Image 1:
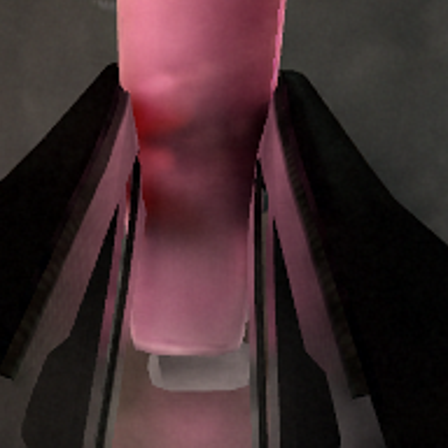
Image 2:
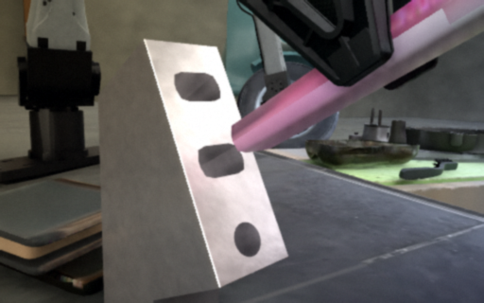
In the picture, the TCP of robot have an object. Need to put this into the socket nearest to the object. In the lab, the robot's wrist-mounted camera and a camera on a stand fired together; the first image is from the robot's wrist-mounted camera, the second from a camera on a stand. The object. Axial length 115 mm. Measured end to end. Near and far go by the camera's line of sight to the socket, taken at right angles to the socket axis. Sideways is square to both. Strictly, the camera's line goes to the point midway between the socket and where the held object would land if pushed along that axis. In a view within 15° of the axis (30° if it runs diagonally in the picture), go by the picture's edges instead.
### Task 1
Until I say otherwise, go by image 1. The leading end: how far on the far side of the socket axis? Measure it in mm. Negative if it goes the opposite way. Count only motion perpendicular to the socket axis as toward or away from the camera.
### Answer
-2

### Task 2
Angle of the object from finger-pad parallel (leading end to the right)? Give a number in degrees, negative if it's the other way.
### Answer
0

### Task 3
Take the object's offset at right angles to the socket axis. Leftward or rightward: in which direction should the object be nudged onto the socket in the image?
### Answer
Rightward
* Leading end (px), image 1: (187, 333)
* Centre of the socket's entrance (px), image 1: (201, 364)
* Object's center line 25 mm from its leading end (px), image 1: (190, 255)
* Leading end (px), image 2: (253, 136)
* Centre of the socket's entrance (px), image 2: (221, 160)
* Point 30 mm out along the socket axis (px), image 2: (275, 129)
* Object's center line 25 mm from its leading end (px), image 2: (302, 107)
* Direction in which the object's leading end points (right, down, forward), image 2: [-0.58, 0.33, 0.75]
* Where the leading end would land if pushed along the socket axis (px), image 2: (224, 153)
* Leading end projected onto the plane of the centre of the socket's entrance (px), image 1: (191, 374)
